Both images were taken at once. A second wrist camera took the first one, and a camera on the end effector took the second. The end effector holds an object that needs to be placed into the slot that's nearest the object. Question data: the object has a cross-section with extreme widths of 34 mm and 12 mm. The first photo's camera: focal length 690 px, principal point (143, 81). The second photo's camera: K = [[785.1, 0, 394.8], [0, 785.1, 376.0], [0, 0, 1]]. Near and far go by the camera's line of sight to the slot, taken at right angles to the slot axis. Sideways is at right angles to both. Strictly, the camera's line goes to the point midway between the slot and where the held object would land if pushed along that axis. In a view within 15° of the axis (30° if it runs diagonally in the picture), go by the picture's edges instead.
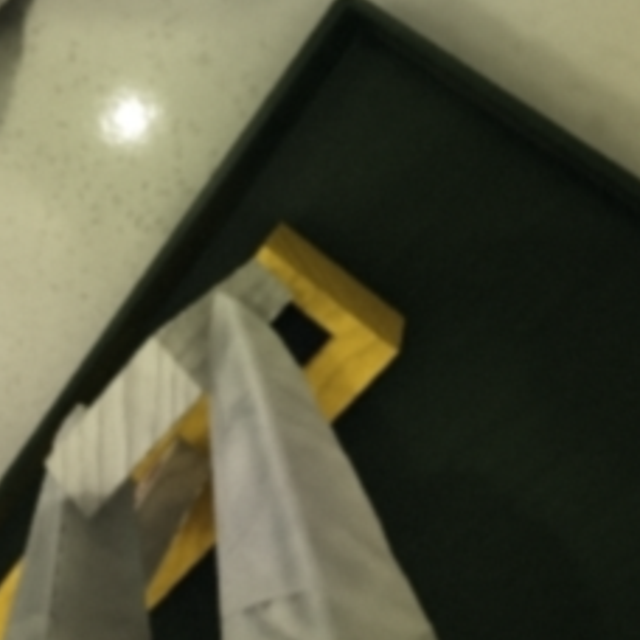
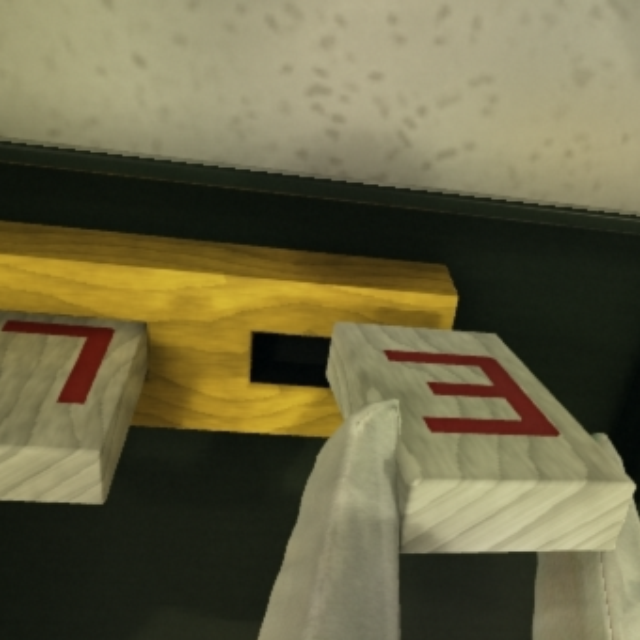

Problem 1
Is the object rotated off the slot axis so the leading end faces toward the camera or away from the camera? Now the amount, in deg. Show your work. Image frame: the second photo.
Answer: Leading end at (412, 354)
50 mm back along its center line: (505, 495)
If it were straight, that would be at (453, 525)
The difference has a component of 18.6 px toward the camera
At about 5.2 px/mm, that's 18.6 / 5.2 = 3.6 mm
Its tail end leans asin(3.6 / 50) = 4° that way, so its leading end points away from the camera
Final answer: Away, 4 deg
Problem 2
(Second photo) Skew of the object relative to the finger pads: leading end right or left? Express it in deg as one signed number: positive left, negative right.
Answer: 0
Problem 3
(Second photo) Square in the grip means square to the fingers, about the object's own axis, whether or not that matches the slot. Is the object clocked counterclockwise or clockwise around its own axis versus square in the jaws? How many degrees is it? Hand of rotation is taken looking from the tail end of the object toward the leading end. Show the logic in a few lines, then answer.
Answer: Across its leading end, its midline runs from (328, 348) to (490, 359)
Square in the fingers, that would run from (333, 331) to (485, 374)
So it's rolled about 12° counterclockwise
Final answer: Counterclockwise, 12 deg
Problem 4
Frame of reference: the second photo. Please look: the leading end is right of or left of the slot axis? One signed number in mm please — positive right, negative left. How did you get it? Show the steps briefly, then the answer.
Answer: Leading end at (412, 354), slot at (330, 365)
Gap along the axis ≈ 18.8 mm
Pushed straight in, it lands at (402, 311)
Its miss has a component of 78.4 px right
Scale that way ≈ 4.49 px/mm
Offset = 78.4 / 4.49 = 17.5 mm
Final answer: 17.5
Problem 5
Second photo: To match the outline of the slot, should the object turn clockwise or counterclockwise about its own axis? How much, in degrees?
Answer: Counterclockwise, 3 deg
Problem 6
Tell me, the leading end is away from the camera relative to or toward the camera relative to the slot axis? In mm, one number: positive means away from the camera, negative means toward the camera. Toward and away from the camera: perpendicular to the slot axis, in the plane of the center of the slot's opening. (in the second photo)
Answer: -11.1
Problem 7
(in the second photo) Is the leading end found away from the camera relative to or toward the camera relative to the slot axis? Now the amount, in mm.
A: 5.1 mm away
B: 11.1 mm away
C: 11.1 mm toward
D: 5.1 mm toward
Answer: C
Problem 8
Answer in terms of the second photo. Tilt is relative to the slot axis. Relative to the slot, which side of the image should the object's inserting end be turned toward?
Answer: Right
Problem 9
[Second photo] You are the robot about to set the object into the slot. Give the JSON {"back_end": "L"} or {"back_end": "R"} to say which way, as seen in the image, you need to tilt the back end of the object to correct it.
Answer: {"back_end": "L"}
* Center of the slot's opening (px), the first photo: (272, 363)
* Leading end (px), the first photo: (231, 324)
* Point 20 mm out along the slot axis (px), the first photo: (249, 408)
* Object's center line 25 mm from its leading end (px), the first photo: (190, 362)
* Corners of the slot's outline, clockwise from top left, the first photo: (288, 299), (335, 337), (257, 423), (215, 386)
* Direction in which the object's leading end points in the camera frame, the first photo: [0.45, 0.00, 0.89]
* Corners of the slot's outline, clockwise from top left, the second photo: (251, 331), (414, 344), (404, 398), (247, 386)
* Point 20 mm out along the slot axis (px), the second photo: (333, 415)
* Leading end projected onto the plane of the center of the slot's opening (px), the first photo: (254, 289)
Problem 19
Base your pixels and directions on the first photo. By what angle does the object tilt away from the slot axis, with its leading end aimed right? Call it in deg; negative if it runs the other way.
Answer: 5
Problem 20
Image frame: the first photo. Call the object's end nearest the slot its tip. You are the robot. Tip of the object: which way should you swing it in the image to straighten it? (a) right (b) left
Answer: b
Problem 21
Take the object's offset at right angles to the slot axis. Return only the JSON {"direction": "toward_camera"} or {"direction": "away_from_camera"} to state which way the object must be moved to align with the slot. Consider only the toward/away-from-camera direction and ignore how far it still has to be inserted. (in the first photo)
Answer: {"direction": "away_from_camera"}
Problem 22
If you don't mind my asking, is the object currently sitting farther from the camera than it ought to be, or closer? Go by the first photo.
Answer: closer
